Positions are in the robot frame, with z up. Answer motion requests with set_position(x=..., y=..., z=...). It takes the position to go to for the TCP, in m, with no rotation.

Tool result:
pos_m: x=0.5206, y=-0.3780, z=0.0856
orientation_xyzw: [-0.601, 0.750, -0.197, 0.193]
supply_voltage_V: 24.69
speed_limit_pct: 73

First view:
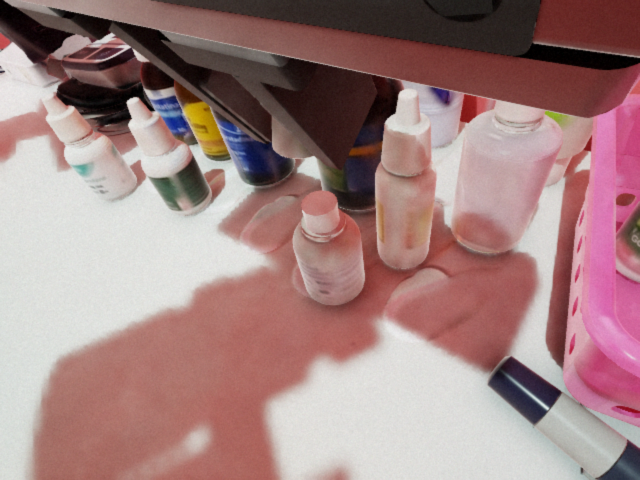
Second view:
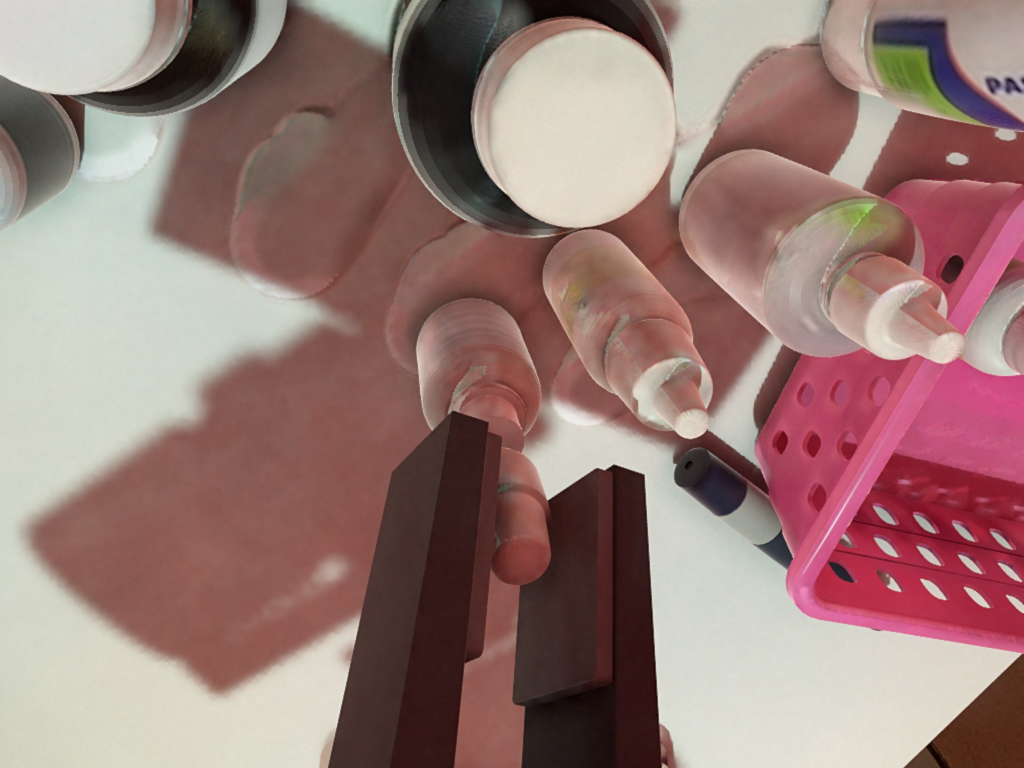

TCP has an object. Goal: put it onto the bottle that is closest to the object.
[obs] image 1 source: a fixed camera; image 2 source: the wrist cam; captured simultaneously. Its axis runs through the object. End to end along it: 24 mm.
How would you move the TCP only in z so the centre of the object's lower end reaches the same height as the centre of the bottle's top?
set_position(x=0.5206, y=-0.3780, z=0.0614)
